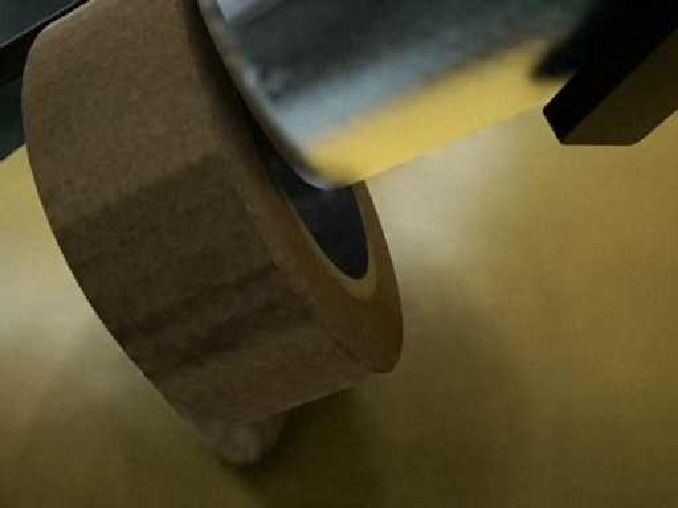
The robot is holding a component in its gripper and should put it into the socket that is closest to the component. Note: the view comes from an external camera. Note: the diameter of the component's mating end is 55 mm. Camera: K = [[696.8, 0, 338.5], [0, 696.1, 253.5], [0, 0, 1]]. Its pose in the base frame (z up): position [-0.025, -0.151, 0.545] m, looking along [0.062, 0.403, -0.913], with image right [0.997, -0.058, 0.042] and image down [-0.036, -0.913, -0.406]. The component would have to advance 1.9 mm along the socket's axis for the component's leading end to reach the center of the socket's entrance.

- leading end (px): [259, 77]
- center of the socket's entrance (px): [311, 159]
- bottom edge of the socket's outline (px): [366, 272]
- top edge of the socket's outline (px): [252, 36]
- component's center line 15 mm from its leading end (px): [328, 39]
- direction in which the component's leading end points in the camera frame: [-0.88, 0.43, 0.21]
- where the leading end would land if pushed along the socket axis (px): [250, 82]
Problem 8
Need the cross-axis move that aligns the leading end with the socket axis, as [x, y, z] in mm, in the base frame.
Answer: [11.7, -3.5, -22.8]
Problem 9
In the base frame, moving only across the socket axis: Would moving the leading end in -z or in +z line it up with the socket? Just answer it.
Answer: -z
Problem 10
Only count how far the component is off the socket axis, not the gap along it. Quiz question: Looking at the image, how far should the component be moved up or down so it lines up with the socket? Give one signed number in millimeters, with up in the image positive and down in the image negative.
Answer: -19.3 mm
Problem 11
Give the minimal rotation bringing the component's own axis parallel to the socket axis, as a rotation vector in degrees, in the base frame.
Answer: [2, -1, -3]
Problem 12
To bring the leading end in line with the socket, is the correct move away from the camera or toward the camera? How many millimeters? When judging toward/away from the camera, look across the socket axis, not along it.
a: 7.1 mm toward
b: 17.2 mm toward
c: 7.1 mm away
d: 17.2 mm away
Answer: d
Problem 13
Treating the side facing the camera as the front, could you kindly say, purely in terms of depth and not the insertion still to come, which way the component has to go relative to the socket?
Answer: Toward the back
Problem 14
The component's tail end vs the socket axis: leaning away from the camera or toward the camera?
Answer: away
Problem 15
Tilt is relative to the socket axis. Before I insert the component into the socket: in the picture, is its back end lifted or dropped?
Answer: Lifted
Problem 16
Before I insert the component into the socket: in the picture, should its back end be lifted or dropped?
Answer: Dropped
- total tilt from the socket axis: 4°
